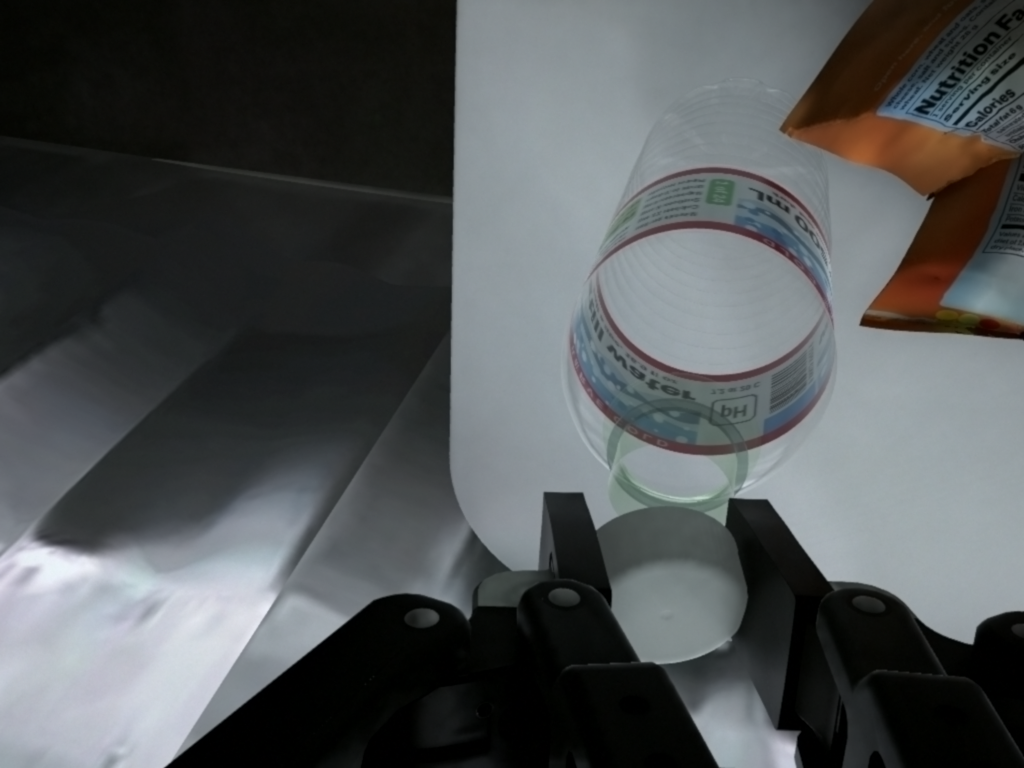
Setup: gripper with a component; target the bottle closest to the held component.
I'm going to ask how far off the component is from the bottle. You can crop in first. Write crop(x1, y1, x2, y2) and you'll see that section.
crop(500, 250, 920, 670)
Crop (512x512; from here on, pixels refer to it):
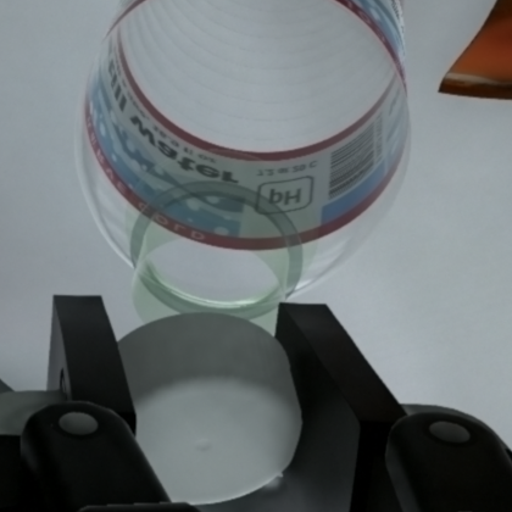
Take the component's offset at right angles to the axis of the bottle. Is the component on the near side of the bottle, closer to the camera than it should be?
Yes
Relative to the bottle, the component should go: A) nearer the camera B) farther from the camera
B
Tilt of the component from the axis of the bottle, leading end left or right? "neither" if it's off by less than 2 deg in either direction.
Left
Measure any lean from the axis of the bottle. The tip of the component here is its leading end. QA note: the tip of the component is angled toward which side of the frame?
Left
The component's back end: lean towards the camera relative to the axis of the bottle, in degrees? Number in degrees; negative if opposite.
-3
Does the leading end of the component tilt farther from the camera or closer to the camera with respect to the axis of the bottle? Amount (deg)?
Closer, 3 deg
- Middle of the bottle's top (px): [214, 257]
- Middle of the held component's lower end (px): [191, 382]
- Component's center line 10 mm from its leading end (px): [201, 438]
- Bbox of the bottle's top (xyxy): [129, 185, 303, 323]
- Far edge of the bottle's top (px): [201, 321]
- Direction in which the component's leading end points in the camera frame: [-0.02, -0.60, 0.80]
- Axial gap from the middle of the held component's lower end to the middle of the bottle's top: 32.7 mm
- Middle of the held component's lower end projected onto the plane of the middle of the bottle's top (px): [218, 246]
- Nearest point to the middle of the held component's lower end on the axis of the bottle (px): [186, 394]
